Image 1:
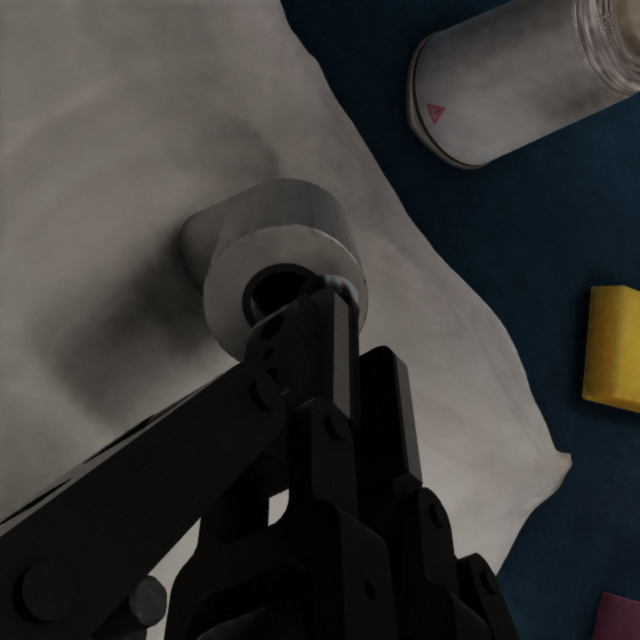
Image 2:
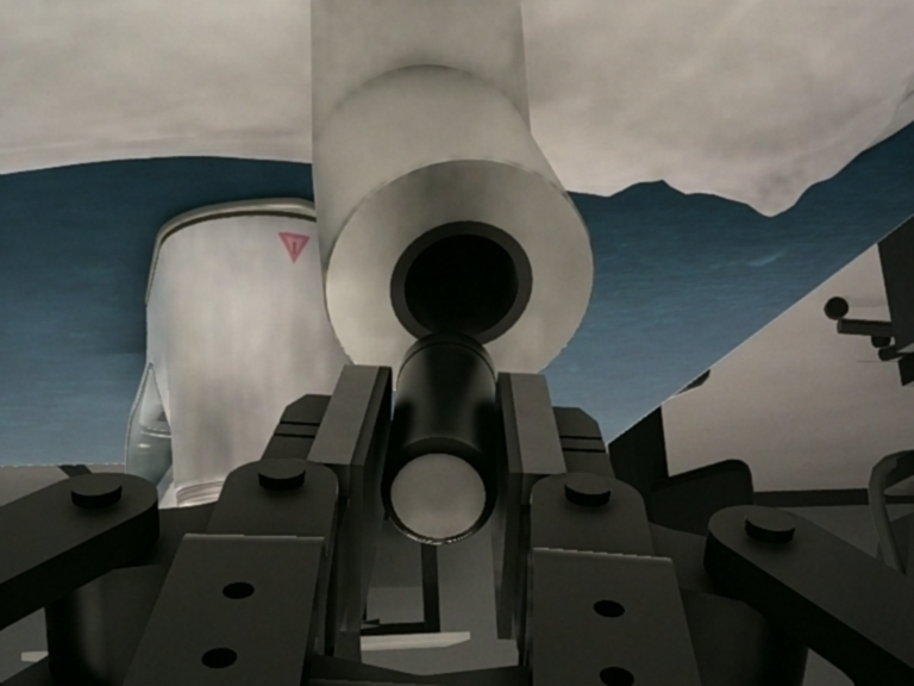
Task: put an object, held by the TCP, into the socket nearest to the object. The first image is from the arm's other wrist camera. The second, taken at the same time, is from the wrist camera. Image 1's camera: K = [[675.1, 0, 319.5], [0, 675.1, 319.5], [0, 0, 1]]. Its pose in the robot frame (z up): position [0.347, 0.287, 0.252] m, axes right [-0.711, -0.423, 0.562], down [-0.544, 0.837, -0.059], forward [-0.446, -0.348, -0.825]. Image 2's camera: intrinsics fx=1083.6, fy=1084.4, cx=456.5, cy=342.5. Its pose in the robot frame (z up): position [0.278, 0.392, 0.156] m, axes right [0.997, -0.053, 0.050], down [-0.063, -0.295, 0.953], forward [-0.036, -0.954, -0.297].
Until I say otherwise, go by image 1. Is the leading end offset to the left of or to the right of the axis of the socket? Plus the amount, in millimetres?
11.4 mm right
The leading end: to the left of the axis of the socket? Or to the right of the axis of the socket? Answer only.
Right
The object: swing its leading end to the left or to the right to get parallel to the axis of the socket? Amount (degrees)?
3.4° left
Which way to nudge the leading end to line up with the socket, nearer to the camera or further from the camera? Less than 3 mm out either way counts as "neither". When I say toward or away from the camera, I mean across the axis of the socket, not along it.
Further
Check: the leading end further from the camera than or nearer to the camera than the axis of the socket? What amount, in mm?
4.9 mm nearer
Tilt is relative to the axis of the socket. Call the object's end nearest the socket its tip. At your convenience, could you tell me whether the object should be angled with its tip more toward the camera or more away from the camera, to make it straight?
Away
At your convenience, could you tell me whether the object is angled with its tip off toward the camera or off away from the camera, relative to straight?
Toward
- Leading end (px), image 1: (328, 298)
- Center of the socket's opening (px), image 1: (285, 304)
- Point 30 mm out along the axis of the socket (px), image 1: (284, 355)
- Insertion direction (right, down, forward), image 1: [-0.03, -0.43, 0.90]
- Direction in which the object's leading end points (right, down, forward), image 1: [0.02, -0.65, 0.76]
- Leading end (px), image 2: (447, 376)
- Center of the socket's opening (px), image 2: (461, 287)
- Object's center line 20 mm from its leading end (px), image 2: (443, 422)
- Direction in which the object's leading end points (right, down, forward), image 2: [0.02, -0.31, 0.95]
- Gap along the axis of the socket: 8.4 mm
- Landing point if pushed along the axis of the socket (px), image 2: (440, 350)
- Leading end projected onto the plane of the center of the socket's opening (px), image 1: (326, 286)
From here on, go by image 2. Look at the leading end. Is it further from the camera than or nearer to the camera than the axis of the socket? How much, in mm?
10.6 mm further
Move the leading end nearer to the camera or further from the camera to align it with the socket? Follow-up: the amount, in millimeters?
10.6 mm nearer
